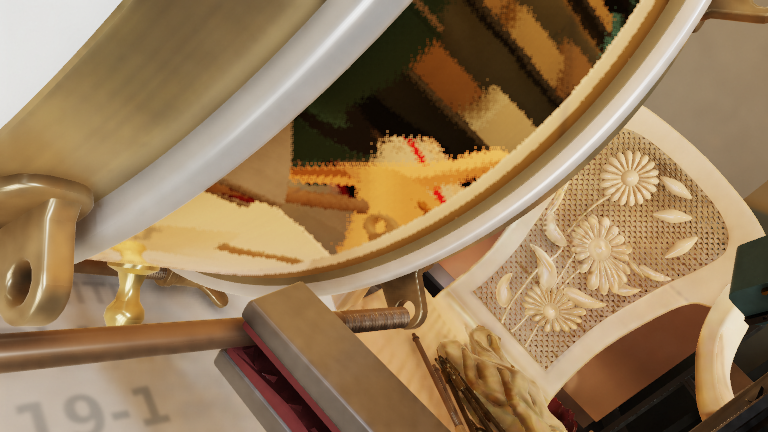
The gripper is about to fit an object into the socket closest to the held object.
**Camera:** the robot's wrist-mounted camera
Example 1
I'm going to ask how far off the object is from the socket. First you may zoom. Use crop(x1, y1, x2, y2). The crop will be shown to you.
crop(350, 240, 480, 370)
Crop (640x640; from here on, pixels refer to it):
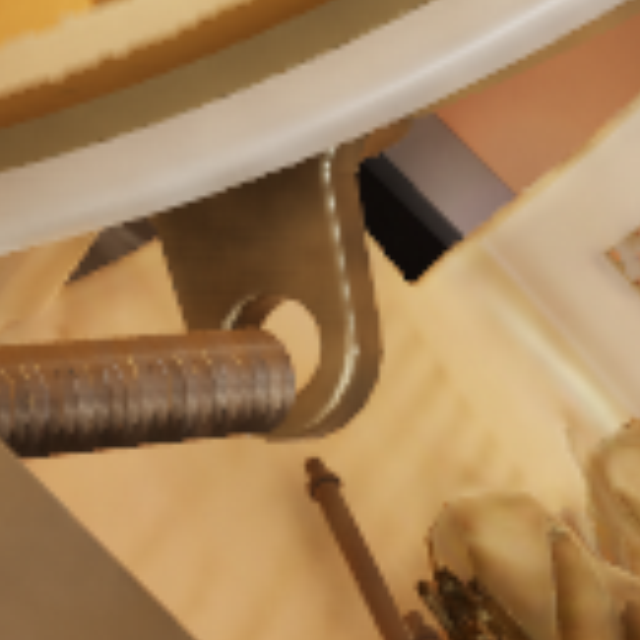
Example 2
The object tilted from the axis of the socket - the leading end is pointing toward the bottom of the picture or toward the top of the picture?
up
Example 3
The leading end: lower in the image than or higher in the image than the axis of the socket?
lower
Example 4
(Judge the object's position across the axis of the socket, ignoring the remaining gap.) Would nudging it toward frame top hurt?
No
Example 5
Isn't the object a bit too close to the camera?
Yes
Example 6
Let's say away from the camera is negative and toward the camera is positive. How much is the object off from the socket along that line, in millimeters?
+6.1 mm
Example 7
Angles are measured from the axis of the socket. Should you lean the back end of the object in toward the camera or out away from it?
toward
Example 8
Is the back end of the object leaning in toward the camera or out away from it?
away
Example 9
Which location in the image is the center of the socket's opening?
[272, 346]
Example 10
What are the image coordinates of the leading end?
[264, 379]
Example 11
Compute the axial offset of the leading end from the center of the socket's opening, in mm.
12.0
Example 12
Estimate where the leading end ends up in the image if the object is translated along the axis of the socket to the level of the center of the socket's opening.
[353, 384]
